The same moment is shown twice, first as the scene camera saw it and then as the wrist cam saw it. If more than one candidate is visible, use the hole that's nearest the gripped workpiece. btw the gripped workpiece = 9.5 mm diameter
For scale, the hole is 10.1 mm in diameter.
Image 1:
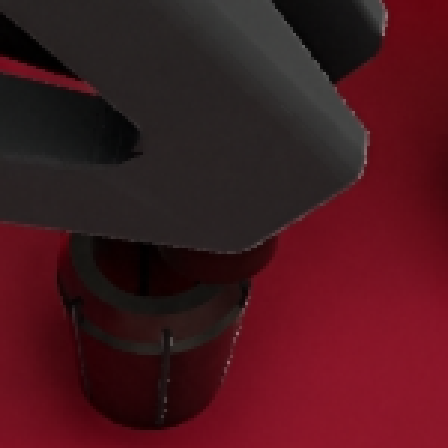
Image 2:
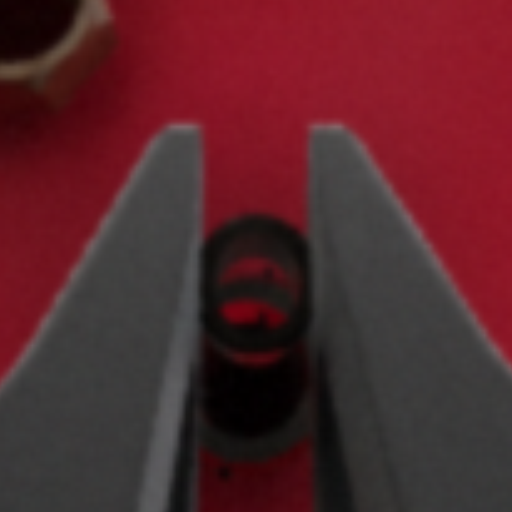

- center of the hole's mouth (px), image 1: (155, 243)
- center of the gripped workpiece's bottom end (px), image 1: (217, 235)
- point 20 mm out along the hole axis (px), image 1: (163, 70)
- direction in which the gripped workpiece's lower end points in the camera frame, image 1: [0.06, 0.41, 0.91]
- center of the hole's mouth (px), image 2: (247, 368)
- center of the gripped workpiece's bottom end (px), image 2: (254, 300)
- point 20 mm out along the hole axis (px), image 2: (241, 350)
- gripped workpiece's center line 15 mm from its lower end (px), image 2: (256, 281)
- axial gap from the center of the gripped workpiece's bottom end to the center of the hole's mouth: 0.0029 m
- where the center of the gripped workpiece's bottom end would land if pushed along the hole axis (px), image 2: (255, 304)
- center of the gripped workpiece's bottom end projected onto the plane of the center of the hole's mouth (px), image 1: (215, 258)
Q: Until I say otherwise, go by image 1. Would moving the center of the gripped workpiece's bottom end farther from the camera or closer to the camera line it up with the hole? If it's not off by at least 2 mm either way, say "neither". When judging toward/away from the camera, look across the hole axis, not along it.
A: neither
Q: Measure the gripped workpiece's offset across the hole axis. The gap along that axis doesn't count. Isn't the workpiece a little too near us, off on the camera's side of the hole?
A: Yes
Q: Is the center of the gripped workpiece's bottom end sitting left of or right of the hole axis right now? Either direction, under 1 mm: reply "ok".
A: right
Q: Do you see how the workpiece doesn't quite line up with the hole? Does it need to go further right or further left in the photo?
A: It needs to go further left.
